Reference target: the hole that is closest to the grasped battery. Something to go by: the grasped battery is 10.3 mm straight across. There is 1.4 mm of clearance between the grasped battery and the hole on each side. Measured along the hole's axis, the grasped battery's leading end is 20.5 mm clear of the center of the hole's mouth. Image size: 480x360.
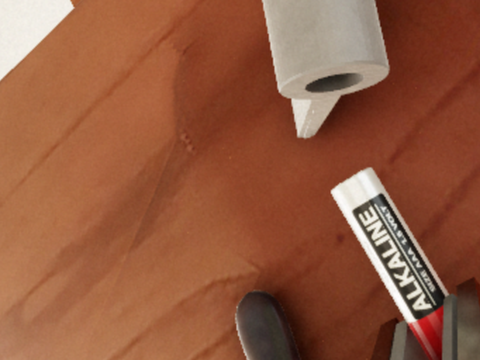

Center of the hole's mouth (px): (334, 83)
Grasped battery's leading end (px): (350, 178)
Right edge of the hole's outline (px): (364, 77)
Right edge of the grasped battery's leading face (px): (370, 166)
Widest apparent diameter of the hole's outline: 61 px
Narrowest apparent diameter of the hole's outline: 16 px
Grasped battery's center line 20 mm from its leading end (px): (399, 260)
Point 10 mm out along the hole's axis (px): (343, 128)
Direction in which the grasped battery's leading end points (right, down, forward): [-0.51, -0.85, 0.15]
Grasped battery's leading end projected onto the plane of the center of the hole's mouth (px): (332, 87)
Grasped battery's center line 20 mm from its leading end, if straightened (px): (368, 272)

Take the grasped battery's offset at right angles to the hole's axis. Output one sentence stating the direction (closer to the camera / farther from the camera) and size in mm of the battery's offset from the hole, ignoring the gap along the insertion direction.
The battery is 2.9 mm farther from the camera.

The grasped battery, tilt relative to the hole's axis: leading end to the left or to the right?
Left

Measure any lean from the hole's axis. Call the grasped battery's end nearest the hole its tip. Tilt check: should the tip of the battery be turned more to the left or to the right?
right
